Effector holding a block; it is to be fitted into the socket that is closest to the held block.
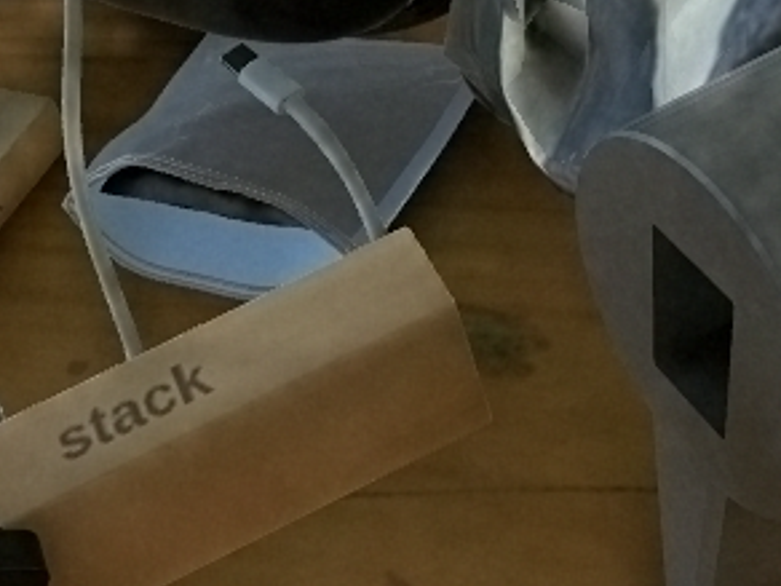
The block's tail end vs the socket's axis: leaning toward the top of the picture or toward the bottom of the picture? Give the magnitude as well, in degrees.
up, 2°

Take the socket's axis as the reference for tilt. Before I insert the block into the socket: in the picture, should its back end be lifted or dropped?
Dropped

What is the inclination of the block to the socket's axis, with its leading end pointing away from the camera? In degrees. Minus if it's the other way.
-7

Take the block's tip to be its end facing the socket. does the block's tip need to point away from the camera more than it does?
yes

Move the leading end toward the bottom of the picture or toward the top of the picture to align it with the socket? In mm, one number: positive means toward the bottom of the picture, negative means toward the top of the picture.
14.3

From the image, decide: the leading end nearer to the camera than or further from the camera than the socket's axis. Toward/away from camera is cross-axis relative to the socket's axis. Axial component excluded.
further

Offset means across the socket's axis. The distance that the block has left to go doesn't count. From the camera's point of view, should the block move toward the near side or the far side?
Toward the near side.

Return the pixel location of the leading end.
(452, 326)

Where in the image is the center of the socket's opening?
(689, 336)

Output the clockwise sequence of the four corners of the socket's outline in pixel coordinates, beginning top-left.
(652, 222), (734, 303), (724, 441), (653, 363)

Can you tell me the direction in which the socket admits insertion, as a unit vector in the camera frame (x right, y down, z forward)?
[0.86, -0.47, 0.20]

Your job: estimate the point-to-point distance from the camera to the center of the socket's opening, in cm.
14.6 cm

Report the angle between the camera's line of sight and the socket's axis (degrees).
67°

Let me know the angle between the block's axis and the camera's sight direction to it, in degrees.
84°

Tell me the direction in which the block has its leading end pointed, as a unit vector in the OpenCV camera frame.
[0.89, -0.45, 0.08]

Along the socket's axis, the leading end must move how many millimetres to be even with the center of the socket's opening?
22.5 mm

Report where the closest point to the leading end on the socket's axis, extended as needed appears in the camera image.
(526, 425)
